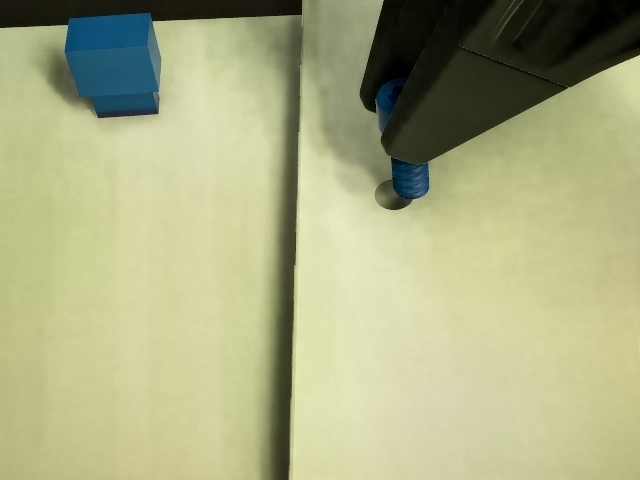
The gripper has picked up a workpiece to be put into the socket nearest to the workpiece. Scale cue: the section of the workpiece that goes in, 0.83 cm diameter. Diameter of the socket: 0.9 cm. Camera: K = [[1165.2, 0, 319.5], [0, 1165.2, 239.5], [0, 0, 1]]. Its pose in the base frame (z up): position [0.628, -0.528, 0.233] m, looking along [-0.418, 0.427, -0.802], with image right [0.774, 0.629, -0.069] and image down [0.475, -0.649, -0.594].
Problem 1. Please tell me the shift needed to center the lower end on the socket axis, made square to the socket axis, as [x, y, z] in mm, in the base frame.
[-3.7, -1.8, 0.0]
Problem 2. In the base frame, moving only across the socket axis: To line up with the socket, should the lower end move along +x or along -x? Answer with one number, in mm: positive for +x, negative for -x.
-3.7
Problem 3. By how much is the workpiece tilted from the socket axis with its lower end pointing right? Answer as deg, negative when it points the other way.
2
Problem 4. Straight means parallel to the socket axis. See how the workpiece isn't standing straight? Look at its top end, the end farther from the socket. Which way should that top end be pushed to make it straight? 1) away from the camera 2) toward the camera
2
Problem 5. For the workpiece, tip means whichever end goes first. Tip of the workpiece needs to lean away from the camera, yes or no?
Yes
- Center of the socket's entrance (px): (394, 194)
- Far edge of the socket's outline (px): (393, 179)
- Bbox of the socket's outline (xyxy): [375, 179, 413, 209]
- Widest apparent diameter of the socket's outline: 38 px
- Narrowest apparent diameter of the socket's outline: 30 px
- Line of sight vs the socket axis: 39°
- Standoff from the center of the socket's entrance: 3.5 mm
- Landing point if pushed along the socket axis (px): (411, 196)
